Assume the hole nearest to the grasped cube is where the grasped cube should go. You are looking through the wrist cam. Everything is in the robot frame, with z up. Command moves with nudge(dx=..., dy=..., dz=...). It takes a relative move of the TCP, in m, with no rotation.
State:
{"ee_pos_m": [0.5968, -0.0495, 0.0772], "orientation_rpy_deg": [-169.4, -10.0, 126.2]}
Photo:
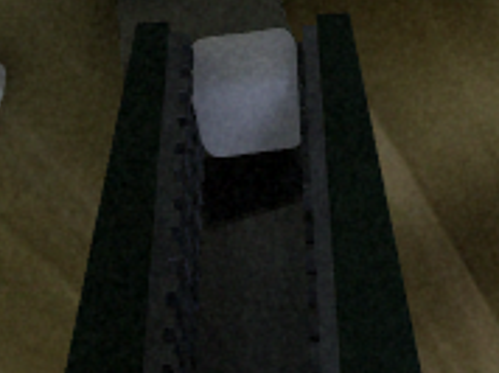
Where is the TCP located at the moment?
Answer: [0.5968, -0.0495, 0.0772]
